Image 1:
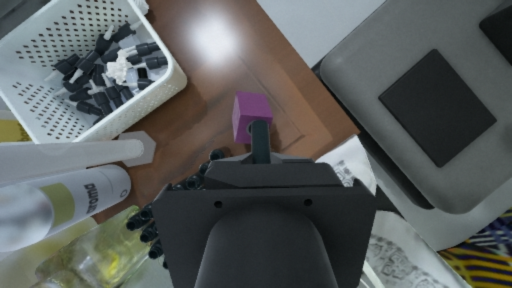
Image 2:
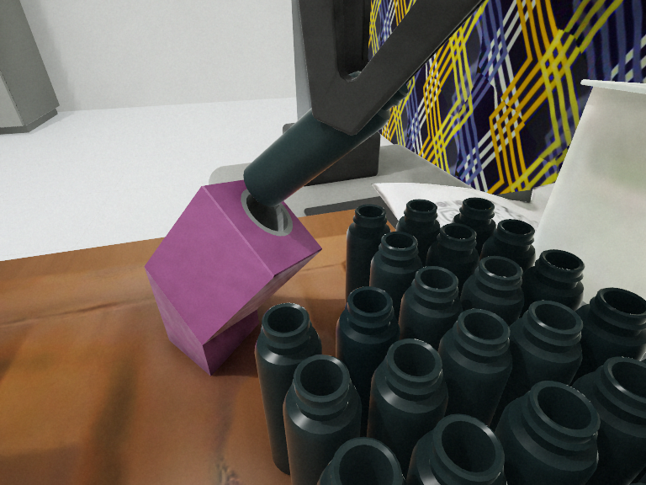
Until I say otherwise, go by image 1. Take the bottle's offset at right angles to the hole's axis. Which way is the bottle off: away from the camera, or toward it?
toward
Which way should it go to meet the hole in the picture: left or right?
Left
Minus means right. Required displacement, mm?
4.0 mm
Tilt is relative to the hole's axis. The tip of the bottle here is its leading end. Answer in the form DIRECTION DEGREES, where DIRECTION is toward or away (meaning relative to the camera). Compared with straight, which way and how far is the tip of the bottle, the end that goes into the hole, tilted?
toward 8
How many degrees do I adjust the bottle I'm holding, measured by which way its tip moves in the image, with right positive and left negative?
-9°
